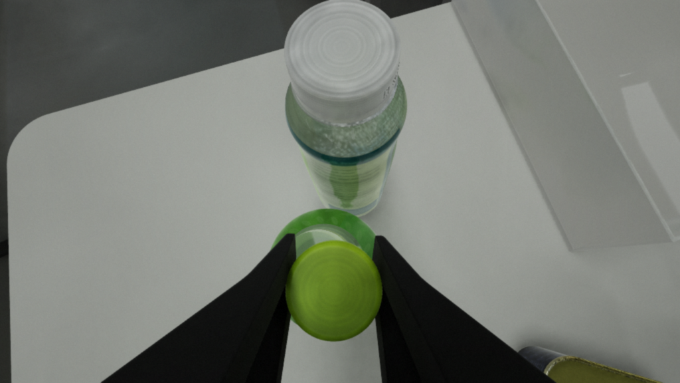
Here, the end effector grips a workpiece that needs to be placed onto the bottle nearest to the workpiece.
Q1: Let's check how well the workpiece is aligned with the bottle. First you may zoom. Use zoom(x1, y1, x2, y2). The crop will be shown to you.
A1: zoom(250, 200, 430, 380)
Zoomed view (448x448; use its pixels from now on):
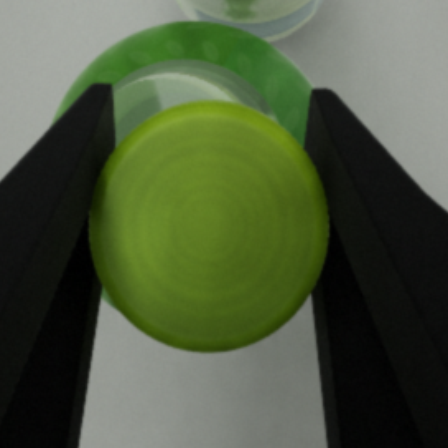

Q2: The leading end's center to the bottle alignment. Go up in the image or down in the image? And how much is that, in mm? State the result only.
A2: Up, 7 mm

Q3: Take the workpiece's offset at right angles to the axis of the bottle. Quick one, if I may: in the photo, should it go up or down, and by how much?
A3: Up, 7 mm

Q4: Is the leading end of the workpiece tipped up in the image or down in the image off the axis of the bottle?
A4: Up

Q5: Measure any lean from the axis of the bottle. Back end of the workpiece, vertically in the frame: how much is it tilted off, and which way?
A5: 5°, down
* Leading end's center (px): [209, 213]
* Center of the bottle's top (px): [158, 163]
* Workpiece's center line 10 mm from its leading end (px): [209, 223]
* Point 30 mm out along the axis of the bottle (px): [125, 157]
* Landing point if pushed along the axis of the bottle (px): [214, 210]
